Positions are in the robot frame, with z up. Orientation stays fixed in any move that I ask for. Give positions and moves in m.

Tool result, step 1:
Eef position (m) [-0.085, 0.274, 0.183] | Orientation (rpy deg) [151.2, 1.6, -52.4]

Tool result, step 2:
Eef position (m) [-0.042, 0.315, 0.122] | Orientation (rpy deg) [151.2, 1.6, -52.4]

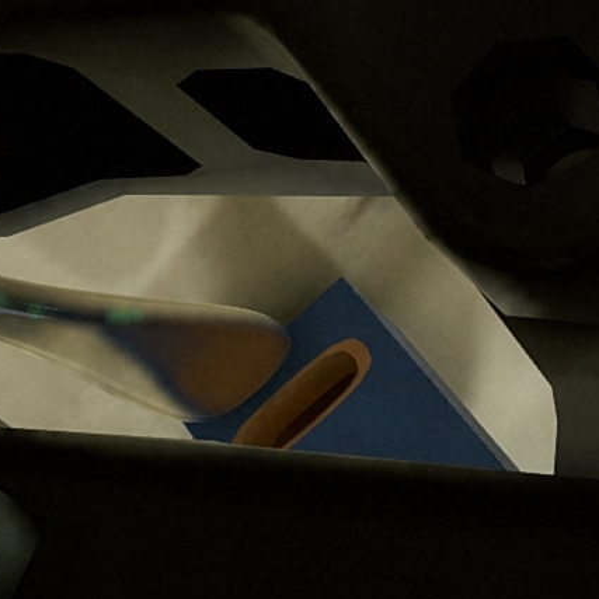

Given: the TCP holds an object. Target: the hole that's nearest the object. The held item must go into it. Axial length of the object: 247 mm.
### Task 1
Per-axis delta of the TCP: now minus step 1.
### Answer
[0.043, 0.041, -0.061]
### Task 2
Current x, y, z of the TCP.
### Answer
[-0.042, 0.315, 0.122]
